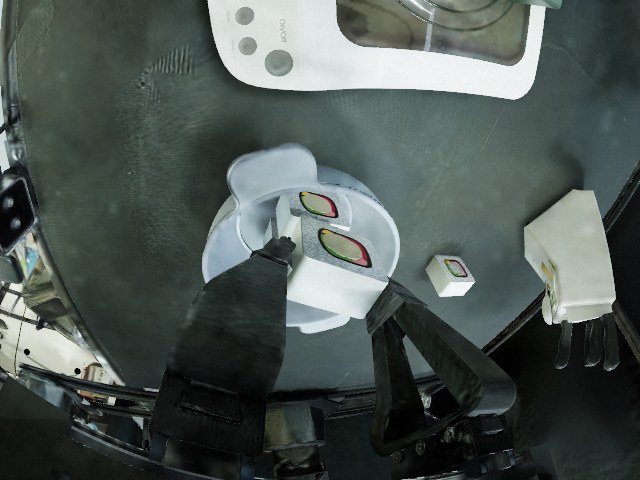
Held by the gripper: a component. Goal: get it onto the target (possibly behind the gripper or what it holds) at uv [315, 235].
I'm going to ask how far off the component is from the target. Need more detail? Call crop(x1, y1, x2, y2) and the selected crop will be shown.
crop(190, 130, 390, 330)
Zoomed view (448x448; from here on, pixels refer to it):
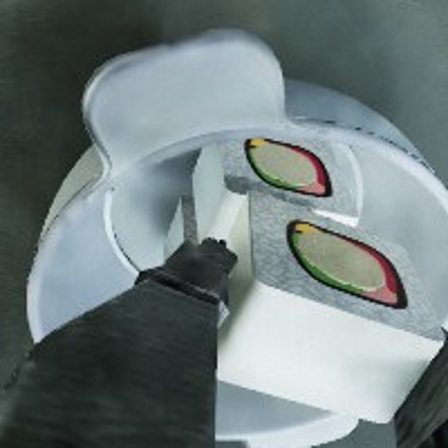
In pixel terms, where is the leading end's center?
(285,257)
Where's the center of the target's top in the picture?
(280,237)
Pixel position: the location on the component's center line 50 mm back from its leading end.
(306,391)
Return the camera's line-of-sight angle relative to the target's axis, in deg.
43°
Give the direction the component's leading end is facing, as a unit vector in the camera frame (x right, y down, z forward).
[-0.09, -0.48, 0.87]
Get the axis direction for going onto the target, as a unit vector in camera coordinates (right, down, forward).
[-0.18, -0.67, 0.72]
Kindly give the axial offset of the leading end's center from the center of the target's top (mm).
7.2 mm
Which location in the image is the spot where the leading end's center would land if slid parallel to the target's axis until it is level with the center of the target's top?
(280,237)
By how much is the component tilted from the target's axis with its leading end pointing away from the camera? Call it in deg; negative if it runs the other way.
15
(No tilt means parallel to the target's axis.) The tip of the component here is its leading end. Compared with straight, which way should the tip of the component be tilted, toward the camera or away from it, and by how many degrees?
Toward the camera, 15°
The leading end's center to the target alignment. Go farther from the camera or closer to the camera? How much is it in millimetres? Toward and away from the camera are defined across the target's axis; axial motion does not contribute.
closer, 0.1 mm
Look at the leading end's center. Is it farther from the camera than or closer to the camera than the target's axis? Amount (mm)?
farther, 0.1 mm
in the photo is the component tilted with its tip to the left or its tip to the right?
right
